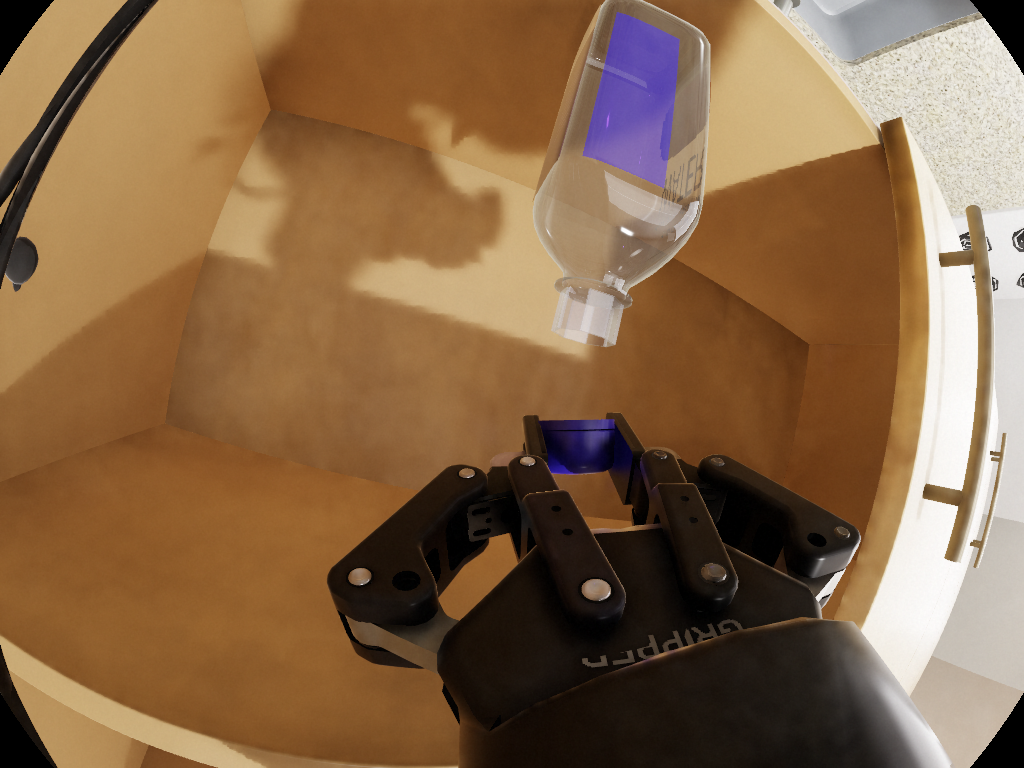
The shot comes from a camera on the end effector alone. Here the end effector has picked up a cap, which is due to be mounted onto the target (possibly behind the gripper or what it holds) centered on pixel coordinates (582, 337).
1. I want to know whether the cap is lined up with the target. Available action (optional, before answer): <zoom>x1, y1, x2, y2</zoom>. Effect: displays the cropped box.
<zoom>510, 290, 750, 530</zoom>
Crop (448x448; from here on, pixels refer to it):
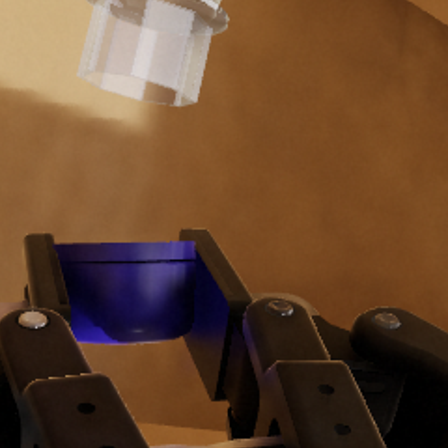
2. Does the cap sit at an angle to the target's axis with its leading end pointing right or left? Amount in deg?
15° left
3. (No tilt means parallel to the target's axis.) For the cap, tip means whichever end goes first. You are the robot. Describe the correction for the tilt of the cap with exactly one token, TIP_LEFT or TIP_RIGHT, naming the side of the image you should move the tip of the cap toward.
TIP_RIGHT
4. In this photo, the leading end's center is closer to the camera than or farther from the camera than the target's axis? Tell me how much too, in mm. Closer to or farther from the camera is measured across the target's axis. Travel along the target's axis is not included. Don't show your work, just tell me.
5.3 mm farther
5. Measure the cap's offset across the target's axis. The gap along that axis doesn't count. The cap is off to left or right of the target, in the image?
Right
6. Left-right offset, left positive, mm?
-5.0 mm
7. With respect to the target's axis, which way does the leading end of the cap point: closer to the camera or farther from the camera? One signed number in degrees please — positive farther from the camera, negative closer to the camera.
1
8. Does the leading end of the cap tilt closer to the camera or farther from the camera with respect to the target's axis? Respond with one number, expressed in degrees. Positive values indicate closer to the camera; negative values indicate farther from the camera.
-1
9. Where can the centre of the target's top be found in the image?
(135, 89)
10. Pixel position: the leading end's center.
(122, 242)
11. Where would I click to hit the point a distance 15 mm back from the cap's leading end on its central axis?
(122, 313)
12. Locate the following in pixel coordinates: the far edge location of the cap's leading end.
(121, 243)
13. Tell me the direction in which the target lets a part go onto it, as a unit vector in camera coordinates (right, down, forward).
[0.25, -0.97, 0.04]
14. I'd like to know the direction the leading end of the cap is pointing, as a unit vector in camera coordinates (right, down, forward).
[-0.01, -1.00, 0.09]
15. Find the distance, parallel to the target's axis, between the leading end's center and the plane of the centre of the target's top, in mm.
31.5 mm
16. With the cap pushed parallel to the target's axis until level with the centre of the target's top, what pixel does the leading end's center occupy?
(157, 99)
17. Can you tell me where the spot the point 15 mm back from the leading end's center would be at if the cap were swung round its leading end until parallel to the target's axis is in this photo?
(104, 311)
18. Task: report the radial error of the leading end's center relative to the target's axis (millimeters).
7.2
